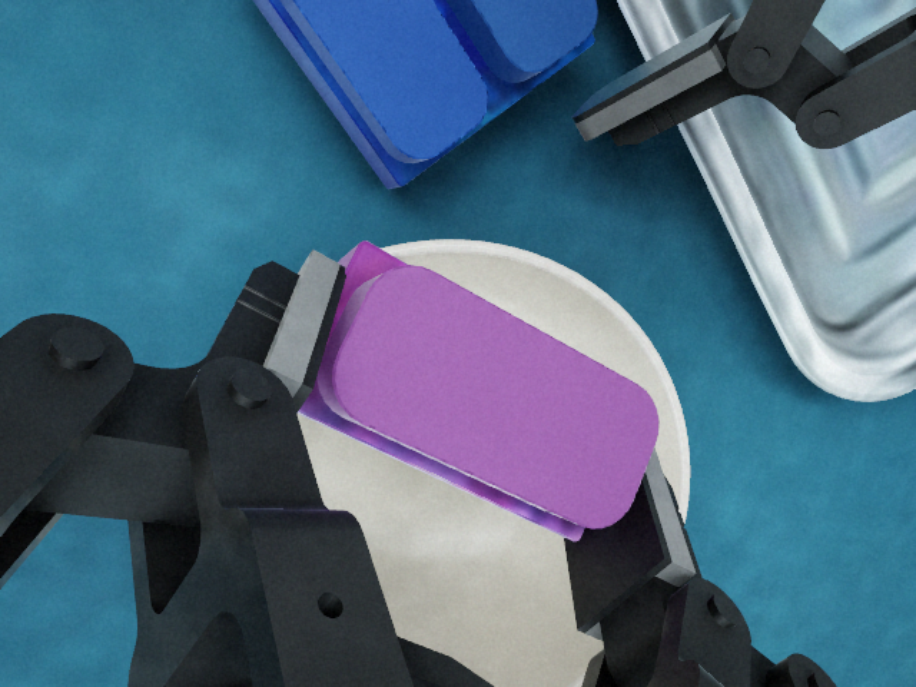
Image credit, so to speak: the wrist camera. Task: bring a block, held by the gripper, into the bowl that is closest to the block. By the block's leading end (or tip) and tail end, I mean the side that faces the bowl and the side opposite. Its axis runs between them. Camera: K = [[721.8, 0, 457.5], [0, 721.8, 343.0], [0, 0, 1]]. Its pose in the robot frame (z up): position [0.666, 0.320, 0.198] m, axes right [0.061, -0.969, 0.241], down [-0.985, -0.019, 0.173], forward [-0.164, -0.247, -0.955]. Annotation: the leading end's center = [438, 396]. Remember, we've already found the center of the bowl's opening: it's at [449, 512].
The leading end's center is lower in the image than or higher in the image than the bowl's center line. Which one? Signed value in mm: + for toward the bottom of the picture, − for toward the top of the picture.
-28.2

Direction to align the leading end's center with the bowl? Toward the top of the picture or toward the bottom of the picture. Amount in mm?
28.2 mm down

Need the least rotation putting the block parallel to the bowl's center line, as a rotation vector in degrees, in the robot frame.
[-7, -12, 0]

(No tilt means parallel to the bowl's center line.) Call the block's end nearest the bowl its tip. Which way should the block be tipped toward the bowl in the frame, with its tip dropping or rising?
rising

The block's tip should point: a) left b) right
b

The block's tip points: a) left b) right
a

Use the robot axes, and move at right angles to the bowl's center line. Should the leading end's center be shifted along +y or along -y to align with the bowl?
-y

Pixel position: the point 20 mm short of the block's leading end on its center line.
[476, 399]

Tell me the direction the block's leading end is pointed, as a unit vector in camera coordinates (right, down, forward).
[-0.36, 0.04, 0.93]

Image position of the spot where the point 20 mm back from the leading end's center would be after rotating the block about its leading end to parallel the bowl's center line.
[462, 423]
